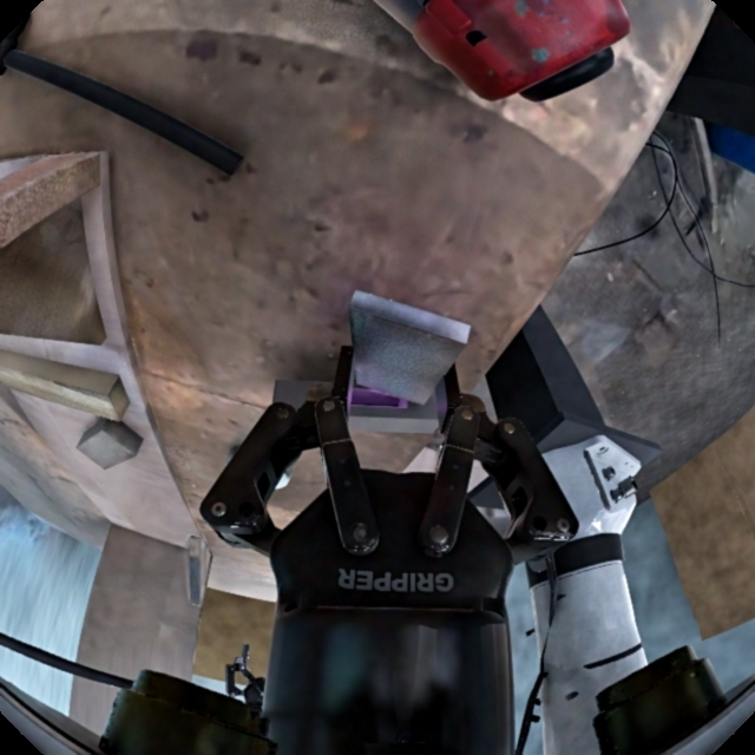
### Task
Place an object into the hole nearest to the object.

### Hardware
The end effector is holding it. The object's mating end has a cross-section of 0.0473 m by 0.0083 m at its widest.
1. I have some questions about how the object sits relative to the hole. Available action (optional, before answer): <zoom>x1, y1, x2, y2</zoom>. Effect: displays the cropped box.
<zoom>240, 240, 480, 480</zoom>
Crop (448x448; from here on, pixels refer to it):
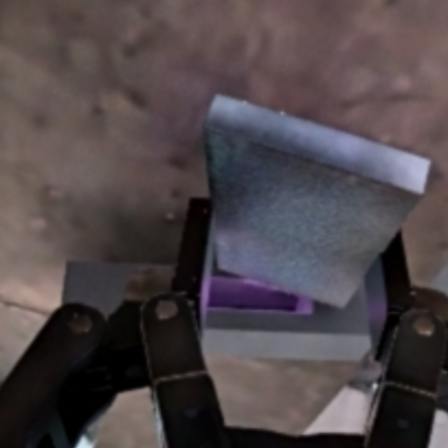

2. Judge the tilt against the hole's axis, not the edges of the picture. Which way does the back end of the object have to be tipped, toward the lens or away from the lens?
Away from the lens

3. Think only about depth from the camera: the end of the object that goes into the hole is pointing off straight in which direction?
Away from the camera

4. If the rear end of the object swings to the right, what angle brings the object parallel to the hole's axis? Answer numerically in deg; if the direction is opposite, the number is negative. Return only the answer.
-1

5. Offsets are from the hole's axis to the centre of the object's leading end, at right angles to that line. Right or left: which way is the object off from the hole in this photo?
It's off to the right.

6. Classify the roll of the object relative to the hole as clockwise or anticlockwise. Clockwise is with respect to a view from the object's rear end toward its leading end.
Clockwise

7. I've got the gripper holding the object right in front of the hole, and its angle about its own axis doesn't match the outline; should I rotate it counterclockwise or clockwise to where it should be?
Rotate it 15° counterclockwise.

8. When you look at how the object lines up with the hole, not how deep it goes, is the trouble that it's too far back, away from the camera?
Yes

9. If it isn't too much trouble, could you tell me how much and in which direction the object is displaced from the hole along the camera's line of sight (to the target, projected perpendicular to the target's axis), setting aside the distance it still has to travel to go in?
4.0 mm away from the camera

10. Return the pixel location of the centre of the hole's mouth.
(235,294)

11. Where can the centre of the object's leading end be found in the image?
(283,278)

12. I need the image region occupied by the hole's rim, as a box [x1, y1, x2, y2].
[167, 277, 303, 311]

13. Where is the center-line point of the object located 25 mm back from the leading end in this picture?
(289,259)

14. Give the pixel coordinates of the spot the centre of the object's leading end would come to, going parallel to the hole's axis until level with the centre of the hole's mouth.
(281,288)

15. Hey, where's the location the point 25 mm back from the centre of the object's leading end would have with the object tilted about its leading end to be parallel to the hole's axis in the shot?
(288,252)
